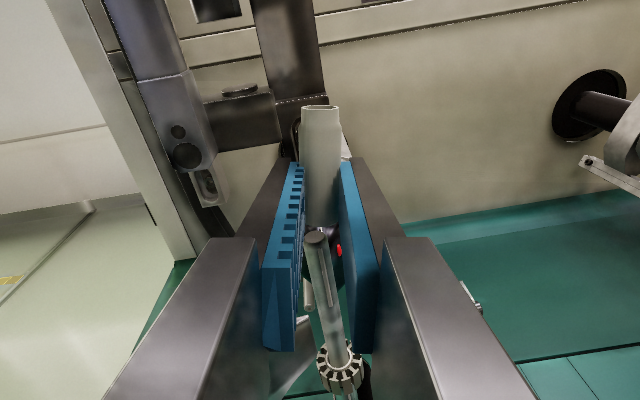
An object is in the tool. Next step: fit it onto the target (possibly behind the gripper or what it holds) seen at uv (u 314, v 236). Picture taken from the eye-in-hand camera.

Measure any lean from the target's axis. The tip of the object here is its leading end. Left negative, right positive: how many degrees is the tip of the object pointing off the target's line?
-9°
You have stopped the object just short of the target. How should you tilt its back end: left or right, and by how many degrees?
Left, 9°
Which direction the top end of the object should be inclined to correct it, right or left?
It should be inclined to the left.
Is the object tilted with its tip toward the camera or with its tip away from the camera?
It's tilted 7° with its tip toward the camera.
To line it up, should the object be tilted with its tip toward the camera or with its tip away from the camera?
Tilt it 7° with its tip away from the camera.
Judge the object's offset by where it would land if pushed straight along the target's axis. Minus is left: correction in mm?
-2.6 mm
